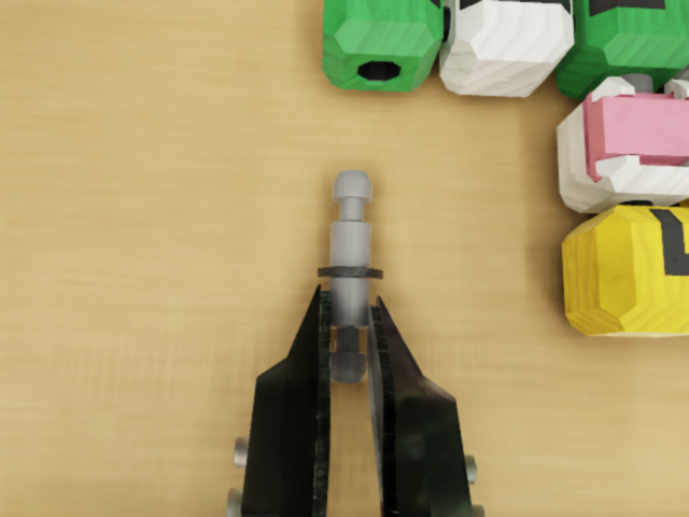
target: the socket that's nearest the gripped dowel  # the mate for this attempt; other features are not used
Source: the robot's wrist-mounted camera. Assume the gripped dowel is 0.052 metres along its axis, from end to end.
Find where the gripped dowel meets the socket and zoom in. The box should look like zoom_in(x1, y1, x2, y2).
zoom_in(180, 10, 520, 350)
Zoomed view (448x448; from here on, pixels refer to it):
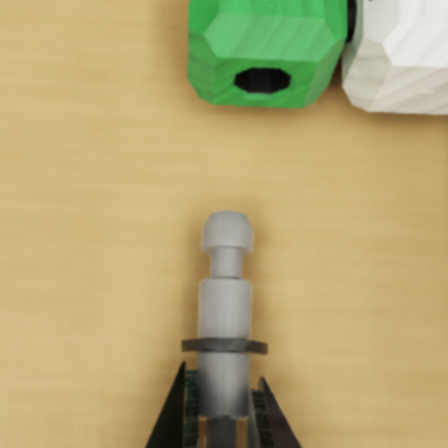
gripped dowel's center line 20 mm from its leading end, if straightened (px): [225, 317]
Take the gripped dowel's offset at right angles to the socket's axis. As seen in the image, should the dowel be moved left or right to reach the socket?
Right
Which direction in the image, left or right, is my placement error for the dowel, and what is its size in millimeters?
Left, 6.1 mm
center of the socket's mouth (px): [262, 83]
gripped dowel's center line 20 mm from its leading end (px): [224, 317]
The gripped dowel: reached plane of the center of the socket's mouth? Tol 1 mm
no
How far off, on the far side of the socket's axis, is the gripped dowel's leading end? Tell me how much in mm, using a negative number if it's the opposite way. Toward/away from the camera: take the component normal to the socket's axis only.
+4.5
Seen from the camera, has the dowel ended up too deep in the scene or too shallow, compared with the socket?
Too deep
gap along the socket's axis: 25.1 mm
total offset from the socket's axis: 7.5 mm
